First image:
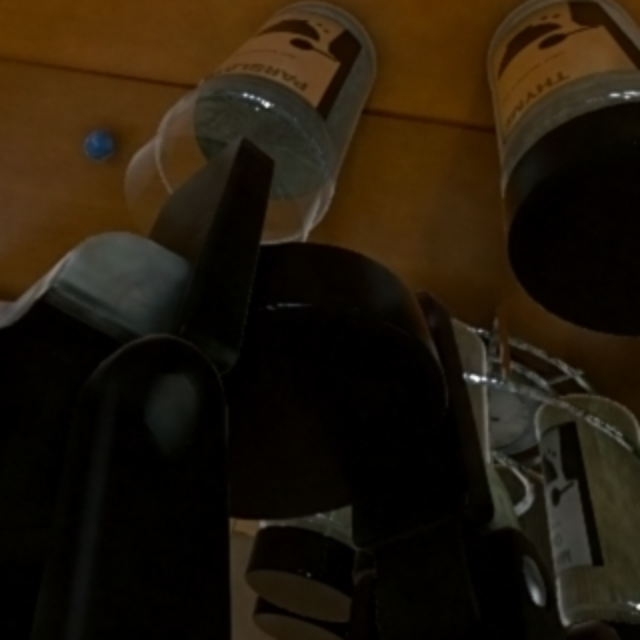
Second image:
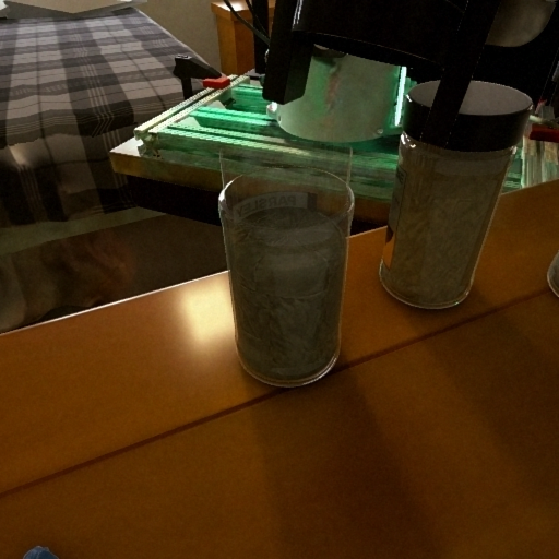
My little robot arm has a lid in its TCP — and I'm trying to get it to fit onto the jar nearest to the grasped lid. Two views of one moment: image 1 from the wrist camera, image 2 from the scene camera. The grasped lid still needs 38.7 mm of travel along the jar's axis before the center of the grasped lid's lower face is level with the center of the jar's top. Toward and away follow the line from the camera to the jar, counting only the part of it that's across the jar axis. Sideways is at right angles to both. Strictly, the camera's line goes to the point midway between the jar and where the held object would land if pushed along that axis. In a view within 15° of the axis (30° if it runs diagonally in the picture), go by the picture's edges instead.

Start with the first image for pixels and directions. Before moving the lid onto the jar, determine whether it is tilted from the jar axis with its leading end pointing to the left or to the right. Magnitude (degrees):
Left, 14°
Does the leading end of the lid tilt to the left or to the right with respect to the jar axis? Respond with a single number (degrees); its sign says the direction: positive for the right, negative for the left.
-14
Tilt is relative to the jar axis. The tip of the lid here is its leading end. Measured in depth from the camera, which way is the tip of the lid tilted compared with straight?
Away from the camera
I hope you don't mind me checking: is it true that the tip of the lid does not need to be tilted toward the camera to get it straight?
No
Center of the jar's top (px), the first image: [238, 177]
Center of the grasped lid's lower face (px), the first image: [290, 354]
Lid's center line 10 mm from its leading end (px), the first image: [291, 412]
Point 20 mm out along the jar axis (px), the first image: [199, 235]
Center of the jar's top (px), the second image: [286, 192]
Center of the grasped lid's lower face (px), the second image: [368, 52]
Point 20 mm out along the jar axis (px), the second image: [285, 131]
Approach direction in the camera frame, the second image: [0.02, 0.77, 0.63]
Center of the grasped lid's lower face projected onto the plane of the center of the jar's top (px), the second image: [356, 180]
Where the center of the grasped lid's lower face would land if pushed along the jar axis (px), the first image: [340, 203]
